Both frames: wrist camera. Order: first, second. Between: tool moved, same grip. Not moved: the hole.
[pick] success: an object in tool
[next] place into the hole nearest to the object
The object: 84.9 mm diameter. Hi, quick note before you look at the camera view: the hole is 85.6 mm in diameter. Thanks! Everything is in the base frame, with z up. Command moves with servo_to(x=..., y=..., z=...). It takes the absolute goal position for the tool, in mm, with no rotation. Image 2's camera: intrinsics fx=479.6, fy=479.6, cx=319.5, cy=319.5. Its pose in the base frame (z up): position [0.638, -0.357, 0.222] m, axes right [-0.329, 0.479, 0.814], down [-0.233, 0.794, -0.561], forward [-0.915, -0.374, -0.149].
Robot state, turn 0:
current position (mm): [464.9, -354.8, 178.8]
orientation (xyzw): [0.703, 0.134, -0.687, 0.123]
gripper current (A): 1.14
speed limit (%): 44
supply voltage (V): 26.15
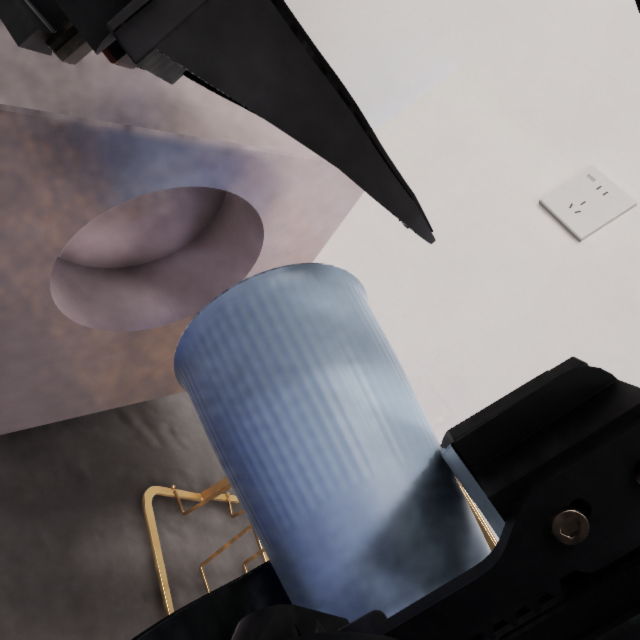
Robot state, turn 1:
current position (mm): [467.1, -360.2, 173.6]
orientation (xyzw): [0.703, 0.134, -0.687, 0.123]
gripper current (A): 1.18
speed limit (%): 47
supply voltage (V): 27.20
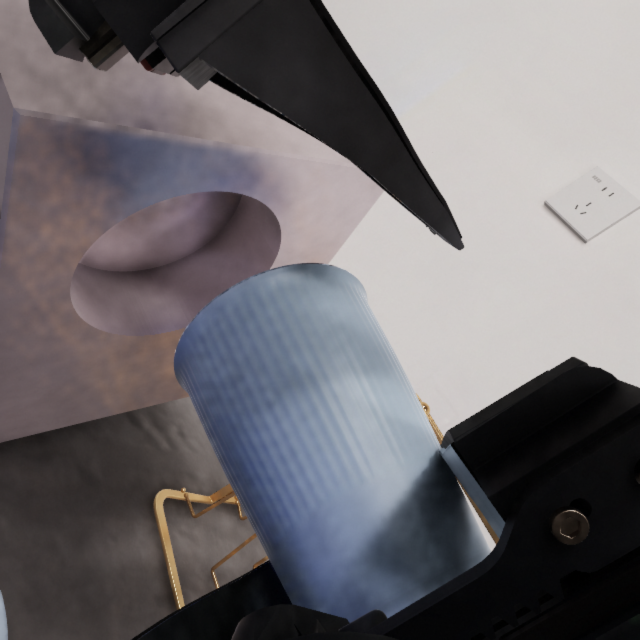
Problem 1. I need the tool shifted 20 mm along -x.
servo_to(x=447.1, y=-360.2, z=173.6)
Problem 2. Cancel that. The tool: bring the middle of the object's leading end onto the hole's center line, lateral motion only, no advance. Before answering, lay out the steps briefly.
Now at [467.1, -360.2, 173.6]
Move by [24.3, 0.0, -12.7]
x: 467.1 + 24.3 = 491.4
y: -360.2 + 0.0 = -360.2
z: 173.6 - 12.7 = 160.9
=> servo_to(x=491.4, y=-360.2, z=160.9)
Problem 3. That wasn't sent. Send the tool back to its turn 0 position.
servo_to(x=464.9, y=-354.8, z=178.8)
